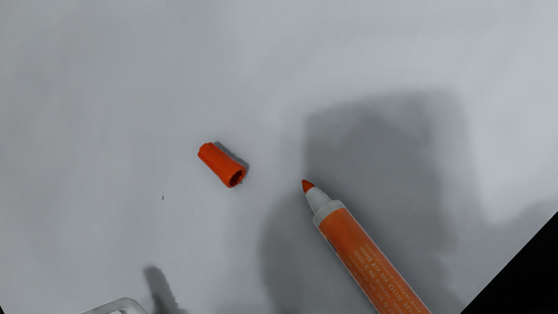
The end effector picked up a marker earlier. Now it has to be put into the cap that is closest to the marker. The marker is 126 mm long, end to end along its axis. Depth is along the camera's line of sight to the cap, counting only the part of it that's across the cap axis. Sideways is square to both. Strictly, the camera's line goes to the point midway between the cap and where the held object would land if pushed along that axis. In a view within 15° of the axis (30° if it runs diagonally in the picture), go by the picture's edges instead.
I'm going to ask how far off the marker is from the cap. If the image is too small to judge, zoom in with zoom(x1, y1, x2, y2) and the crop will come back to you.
zoom(180, 50, 360, 230)
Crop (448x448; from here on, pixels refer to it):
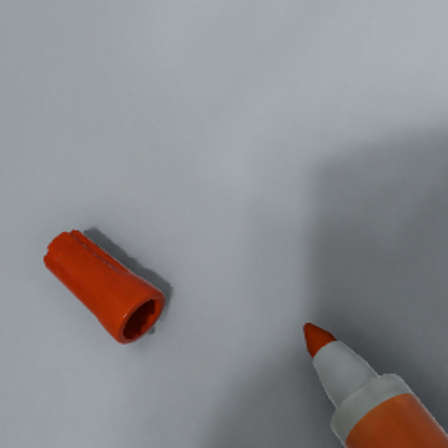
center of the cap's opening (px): (142, 319)
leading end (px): (305, 323)
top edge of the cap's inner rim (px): (158, 299)
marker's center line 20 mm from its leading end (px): (360, 395)
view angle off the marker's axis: 60°
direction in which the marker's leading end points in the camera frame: [-0.49, -0.65, 0.58]
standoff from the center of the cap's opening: 31.1 mm
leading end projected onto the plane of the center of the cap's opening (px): (198, 238)

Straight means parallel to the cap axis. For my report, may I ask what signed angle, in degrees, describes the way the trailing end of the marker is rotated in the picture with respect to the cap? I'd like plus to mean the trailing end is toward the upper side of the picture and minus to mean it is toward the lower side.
-13°

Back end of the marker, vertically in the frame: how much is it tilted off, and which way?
13°, down

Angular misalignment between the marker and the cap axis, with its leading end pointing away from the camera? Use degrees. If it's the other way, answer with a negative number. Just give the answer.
13

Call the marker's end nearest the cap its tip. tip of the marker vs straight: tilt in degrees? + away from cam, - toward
+13°
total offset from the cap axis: 22.2 mm
